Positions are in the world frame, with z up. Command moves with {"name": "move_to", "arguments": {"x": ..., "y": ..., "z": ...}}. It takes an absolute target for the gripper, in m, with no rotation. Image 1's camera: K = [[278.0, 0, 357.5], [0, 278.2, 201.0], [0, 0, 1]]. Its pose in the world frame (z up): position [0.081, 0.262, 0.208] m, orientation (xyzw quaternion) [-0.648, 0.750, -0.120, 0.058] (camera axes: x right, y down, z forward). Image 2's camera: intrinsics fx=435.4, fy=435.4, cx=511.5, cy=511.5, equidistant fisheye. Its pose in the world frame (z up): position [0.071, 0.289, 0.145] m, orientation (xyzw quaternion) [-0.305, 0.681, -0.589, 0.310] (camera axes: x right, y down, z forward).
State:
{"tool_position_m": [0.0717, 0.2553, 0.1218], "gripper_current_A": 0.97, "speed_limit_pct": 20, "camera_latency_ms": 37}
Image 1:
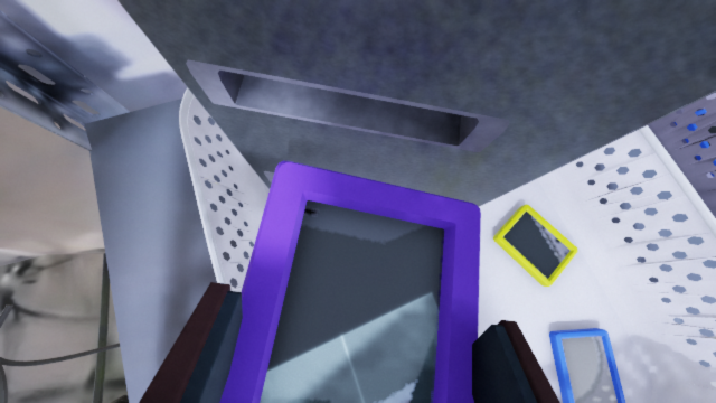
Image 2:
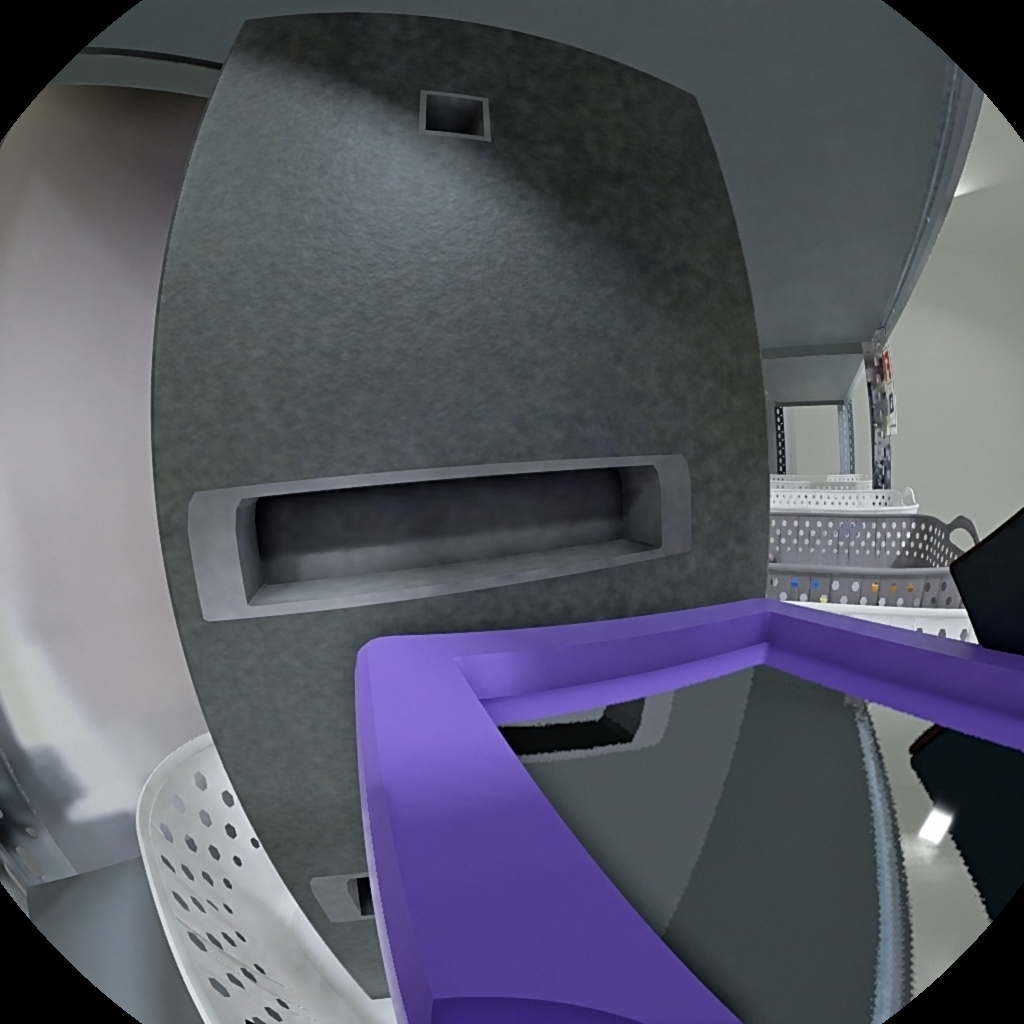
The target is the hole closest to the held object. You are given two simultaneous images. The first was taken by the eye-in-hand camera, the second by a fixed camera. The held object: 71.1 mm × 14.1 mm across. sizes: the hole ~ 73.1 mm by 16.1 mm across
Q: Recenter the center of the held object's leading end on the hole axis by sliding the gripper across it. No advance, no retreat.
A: {"name": "move_to", "arguments": {"x": 0.0763, "y": 0.2692, "z": 0.1418}}
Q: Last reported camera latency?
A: 37 ms
